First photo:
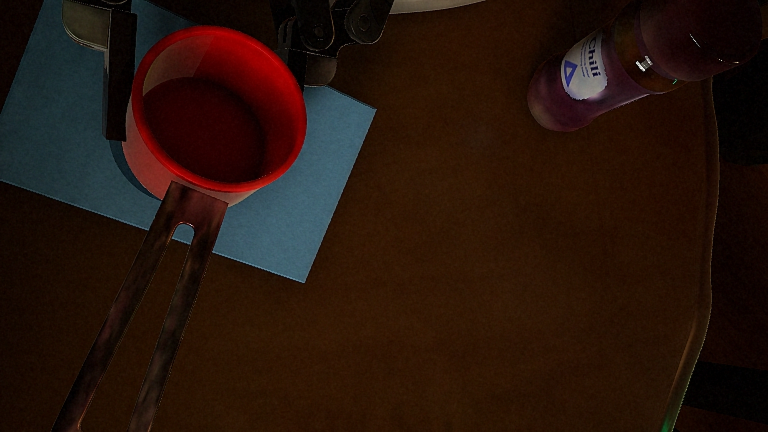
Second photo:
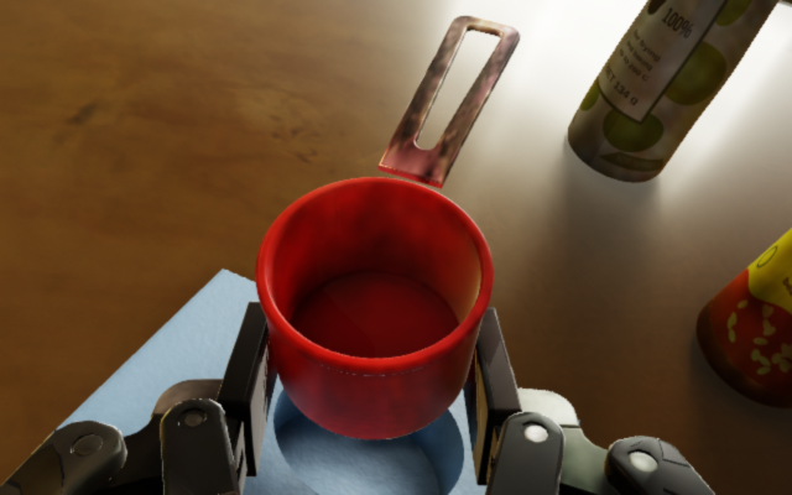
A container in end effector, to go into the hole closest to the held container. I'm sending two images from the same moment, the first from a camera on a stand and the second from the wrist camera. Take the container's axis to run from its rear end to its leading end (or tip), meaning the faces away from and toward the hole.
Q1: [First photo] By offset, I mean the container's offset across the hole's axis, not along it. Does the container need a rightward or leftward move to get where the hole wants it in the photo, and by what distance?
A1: Leftward, 7.1 mm

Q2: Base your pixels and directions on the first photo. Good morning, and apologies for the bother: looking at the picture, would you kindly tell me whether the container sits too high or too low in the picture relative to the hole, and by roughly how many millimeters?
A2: Too low, by 1.2 mm

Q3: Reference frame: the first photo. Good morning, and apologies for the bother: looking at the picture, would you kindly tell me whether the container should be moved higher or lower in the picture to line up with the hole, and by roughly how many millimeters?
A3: Higher, by 1.2 mm

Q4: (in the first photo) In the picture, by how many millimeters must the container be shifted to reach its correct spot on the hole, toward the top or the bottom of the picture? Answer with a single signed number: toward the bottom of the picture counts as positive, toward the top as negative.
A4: -1.2 mm

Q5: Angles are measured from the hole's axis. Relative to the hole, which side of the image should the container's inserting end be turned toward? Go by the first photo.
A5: Right

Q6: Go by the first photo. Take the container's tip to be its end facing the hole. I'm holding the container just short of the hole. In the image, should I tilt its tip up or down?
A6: Up
